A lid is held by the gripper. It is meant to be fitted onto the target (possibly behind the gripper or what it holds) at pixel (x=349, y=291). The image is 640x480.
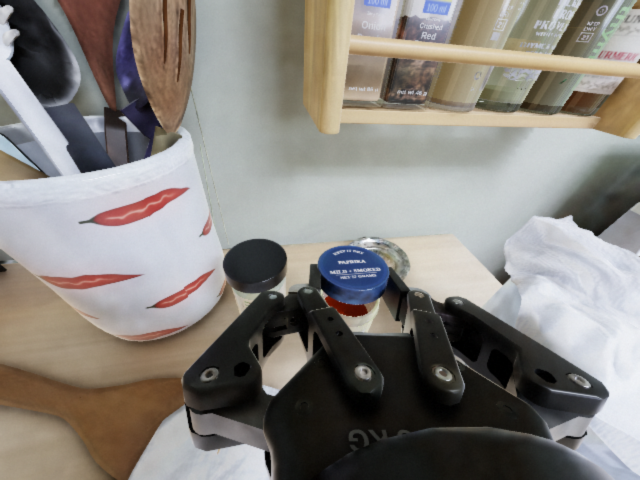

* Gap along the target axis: 11.6 mm
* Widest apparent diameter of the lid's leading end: 71 px
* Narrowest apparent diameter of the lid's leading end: 46 px
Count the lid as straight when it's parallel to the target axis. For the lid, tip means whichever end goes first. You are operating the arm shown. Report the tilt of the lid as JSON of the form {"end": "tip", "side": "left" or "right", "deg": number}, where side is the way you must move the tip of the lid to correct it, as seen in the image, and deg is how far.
{"end": "tip", "side": "left", "deg": 4.3}
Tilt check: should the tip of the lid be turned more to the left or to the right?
left
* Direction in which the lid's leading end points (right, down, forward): [-0.05, 0.85, 0.53]
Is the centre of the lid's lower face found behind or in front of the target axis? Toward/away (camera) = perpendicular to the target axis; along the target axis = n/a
Behind
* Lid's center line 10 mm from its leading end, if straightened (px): [353, 269]
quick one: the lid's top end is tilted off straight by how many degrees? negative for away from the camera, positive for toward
-8.3°
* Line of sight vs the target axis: 37.5 degrees
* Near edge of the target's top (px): [342, 317]
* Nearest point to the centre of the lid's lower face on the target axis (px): [352, 281]
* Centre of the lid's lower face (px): [350, 278]
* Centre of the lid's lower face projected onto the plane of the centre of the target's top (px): [348, 287]
